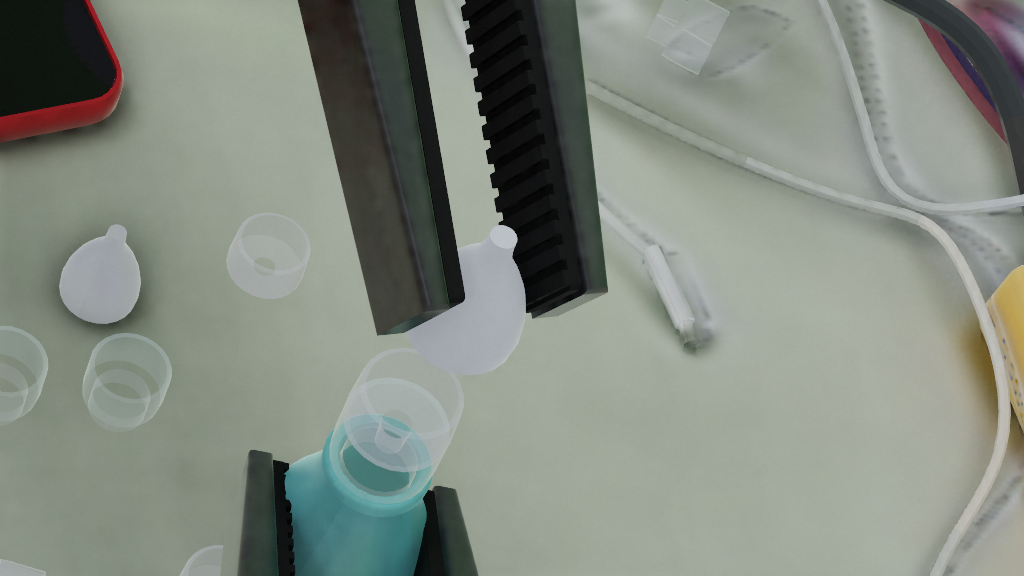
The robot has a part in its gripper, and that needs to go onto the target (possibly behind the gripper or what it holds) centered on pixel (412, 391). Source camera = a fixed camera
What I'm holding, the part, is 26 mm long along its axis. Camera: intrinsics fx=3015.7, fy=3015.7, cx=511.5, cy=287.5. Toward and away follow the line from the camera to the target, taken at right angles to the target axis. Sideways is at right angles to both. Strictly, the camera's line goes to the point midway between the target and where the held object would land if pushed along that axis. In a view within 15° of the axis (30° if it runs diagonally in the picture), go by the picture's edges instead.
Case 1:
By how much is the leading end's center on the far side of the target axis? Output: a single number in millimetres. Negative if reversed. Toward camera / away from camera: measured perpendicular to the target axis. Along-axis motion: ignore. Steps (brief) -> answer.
Leading end at (459, 326), target at (412, 391)
Gap along the axis ≈ 32.8 mm
Pushed straight on, it lands at (407, 428)
Its miss has a component of 34.8 px to the near side
Scale that way ≈ 4.61 px/mm
Offset = 34.8 / 4.61 = 7.5 mm
=> -7.5
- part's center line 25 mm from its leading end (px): (501, 240)
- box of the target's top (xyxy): [360, 346, 464, 438]
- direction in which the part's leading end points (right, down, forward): [-0.28, 0.56, 0.78]
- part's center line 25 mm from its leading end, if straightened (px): (502, 241)
